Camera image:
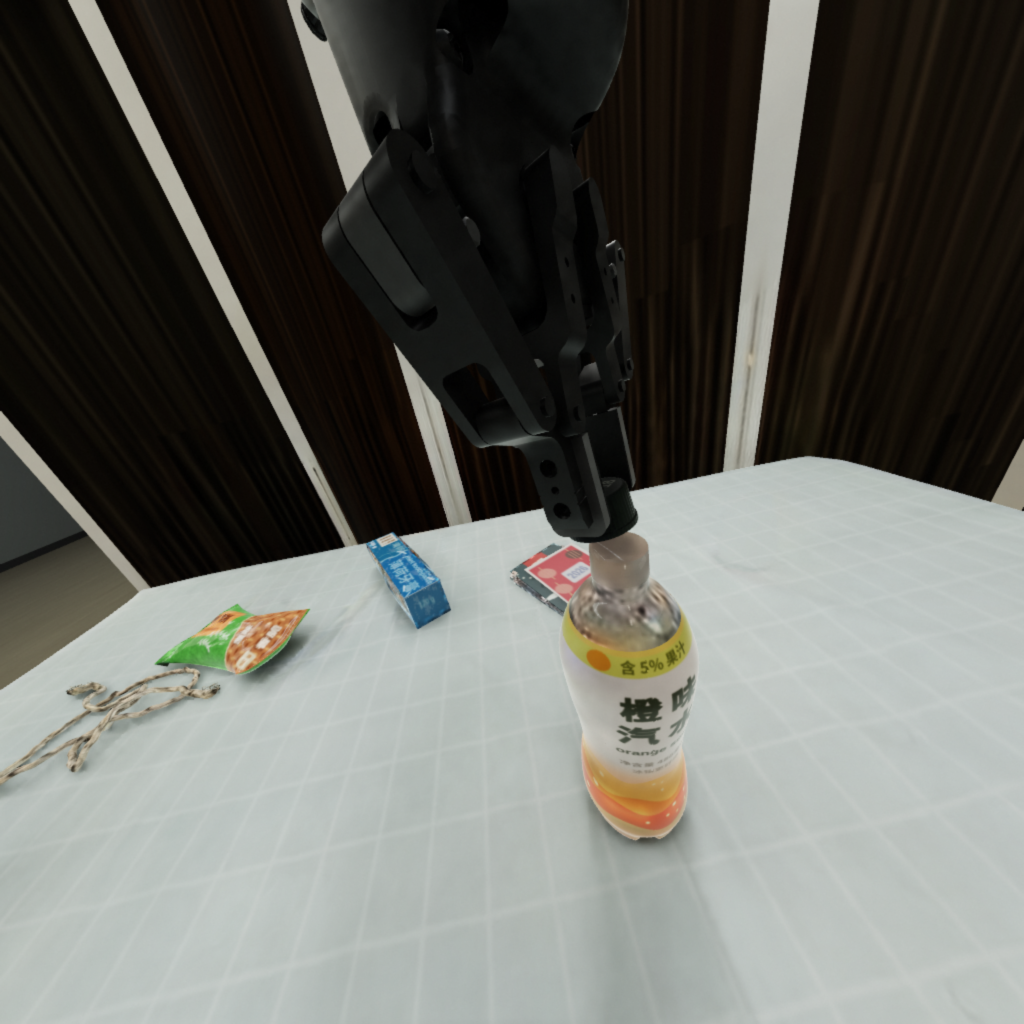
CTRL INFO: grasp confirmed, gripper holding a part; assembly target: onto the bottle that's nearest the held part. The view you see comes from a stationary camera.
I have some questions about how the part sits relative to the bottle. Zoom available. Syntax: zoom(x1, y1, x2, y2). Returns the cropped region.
zoom(500, 450, 670, 620)
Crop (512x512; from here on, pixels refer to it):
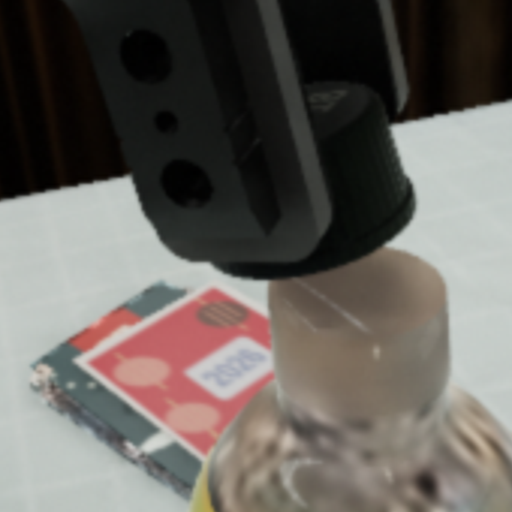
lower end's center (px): (306, 225)
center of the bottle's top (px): (354, 288)
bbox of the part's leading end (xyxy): [204, 176, 418, 281]
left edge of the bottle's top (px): (265, 290)
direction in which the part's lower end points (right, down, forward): [0.36, 0.88, 0.31]
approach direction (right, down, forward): [0.19, 0.88, 0.43]
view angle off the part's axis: 65 degrees
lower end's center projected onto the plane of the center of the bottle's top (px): (311, 282)
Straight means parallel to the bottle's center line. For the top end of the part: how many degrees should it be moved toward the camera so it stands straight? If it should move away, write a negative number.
+4°
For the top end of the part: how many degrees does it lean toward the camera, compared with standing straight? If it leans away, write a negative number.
-4°
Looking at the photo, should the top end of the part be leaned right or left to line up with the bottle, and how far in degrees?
Right, 11°
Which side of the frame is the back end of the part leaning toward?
Left
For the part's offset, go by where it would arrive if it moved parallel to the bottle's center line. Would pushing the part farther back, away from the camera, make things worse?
Yes
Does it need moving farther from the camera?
No.
